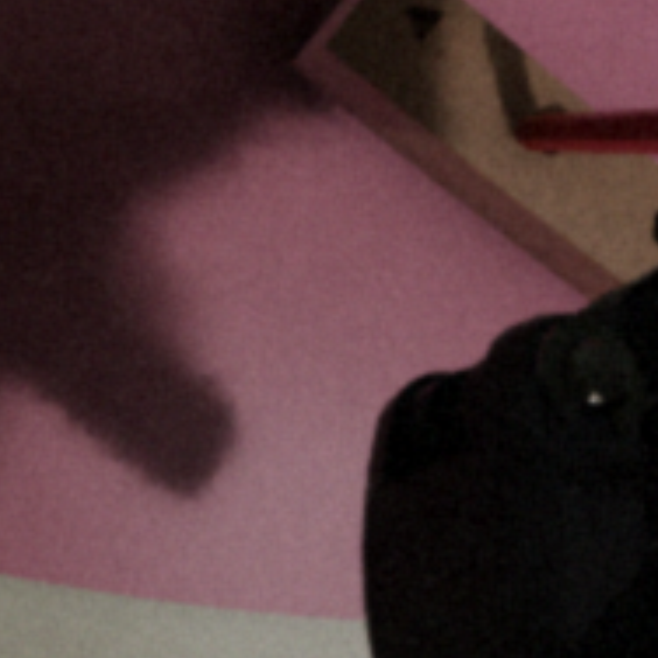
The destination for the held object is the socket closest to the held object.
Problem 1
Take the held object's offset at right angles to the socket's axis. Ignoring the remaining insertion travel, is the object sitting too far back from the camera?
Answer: No.
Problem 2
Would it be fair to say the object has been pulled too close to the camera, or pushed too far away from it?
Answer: pulled
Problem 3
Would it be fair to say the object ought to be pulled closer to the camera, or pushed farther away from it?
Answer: pushed
